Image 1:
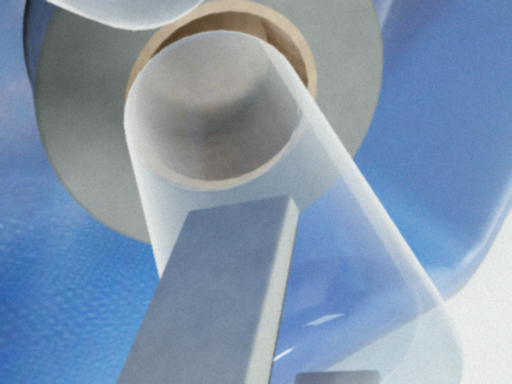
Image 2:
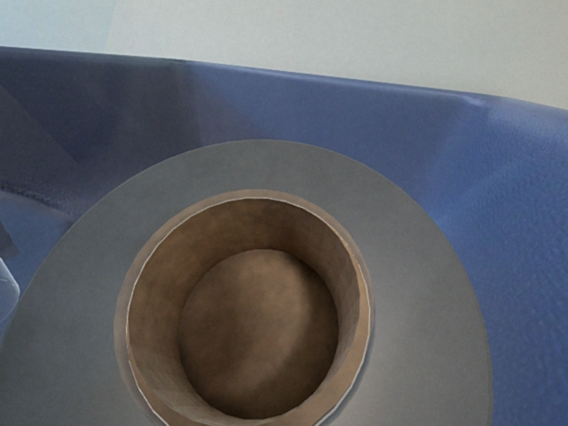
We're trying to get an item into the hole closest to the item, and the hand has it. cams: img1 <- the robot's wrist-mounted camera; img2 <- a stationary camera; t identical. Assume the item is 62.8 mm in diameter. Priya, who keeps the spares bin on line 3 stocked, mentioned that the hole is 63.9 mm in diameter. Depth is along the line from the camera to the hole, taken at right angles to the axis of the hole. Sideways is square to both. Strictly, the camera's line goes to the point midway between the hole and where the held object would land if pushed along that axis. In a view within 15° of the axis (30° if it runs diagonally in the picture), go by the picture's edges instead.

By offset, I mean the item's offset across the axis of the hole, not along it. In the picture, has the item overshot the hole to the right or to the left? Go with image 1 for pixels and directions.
It has overshot to the left.

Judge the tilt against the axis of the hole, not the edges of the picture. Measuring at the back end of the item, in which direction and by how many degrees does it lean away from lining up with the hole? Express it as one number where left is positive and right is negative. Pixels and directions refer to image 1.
+6°

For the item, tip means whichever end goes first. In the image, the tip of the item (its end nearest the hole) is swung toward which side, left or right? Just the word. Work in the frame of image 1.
right

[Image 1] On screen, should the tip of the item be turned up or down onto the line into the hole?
down

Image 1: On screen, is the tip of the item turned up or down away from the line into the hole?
up

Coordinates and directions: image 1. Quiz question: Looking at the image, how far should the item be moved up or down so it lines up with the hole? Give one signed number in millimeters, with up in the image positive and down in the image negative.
+2.7 mm

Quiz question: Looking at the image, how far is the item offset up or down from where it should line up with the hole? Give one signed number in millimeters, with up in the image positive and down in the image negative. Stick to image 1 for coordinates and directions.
-2.7 mm
